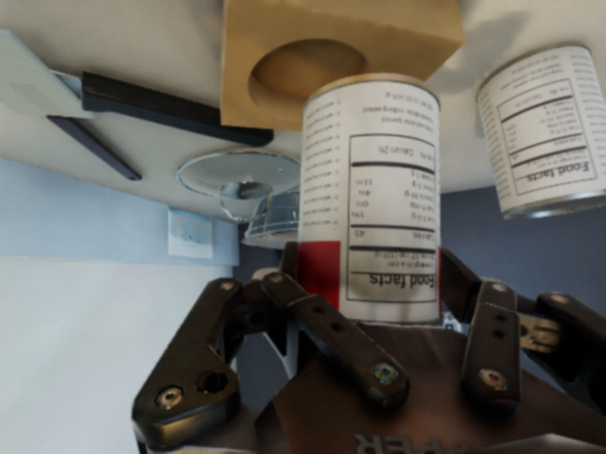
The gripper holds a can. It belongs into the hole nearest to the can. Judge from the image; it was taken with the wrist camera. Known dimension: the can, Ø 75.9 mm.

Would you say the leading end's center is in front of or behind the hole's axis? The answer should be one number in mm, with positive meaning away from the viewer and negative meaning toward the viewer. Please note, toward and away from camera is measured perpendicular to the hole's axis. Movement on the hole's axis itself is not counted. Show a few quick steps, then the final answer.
Leading end at [367, 115], hole at [309, 88]
Gap along the axis ≈ 28.9 mm
Pushed straight in, it lands at [361, 71]
Its miss has a component of 7.1 px toward the viewer
Scale that way ≈ 1.08 px/mm
Offset = 7.1 / 1.08 = 6.6 mm
Answer: -6.6

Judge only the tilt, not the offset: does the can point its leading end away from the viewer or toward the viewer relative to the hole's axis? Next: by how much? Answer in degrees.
toward, 3°

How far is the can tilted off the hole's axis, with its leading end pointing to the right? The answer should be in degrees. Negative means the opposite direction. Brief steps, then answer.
Leading end at [367, 115]
50 mm back along its center line: [366, 200]
If it were straight, that would be at [378, 198]
The difference has a component of 12.3 px to the left
At about 1.86 px/mm, that's 12.3 / 1.86 = 6.6 mm
Its back end leans asin(6.6 / 50) = 8° that way, so its leading end points to the right
Answer: 8

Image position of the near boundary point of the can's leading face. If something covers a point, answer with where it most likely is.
[370, 73]

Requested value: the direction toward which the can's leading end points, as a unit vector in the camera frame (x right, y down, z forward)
[0.04, -0.99, 0.11]

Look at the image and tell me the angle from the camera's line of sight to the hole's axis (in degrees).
54°
